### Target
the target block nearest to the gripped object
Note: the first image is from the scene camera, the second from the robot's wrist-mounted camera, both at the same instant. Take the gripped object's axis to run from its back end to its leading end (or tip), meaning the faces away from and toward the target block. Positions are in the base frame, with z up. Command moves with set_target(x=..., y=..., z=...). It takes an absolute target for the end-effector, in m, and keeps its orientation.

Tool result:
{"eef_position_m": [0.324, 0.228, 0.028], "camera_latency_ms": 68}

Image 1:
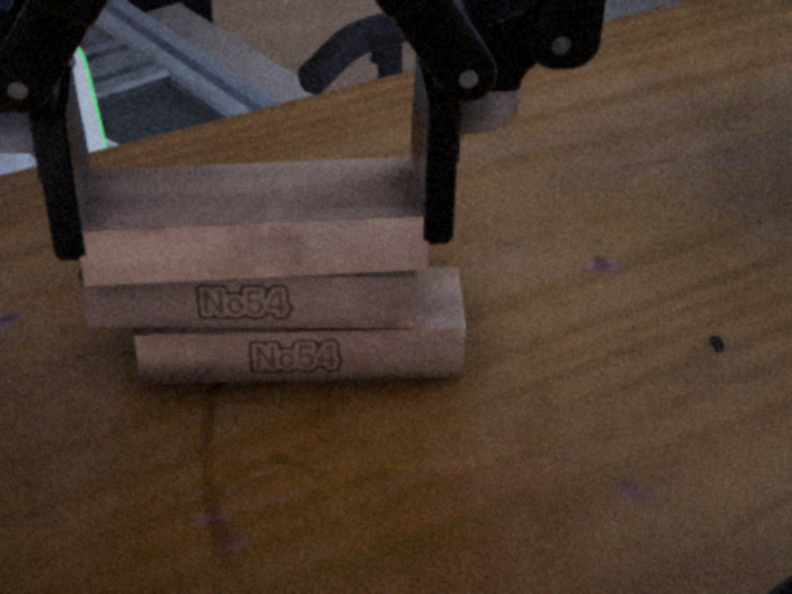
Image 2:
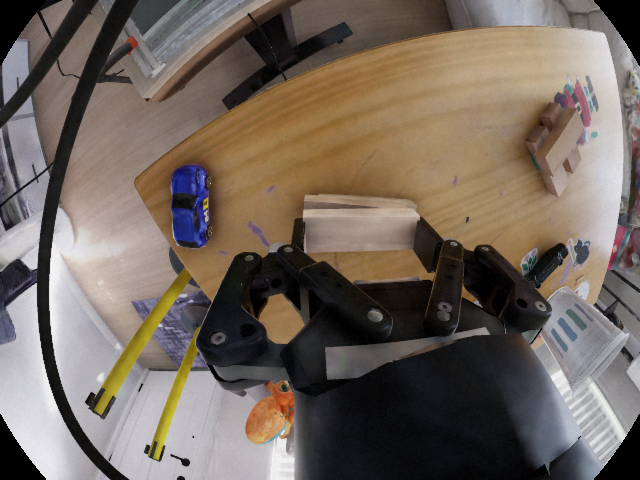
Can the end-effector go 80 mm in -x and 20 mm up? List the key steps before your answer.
Now at [0.324, 0.228, 0.028]
Move by [-0.080, 0.000, 0.020]
x: 0.324 - 0.080 = 0.244
y: 0.228 + 0.000 = 0.228
z: 0.028 + 0.020 = 0.048
Final answer: set_target(x=0.244, y=0.228, z=0.048)
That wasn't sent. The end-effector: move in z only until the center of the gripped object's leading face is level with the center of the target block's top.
set_target(x=0.324, y=0.228, z=0.027)
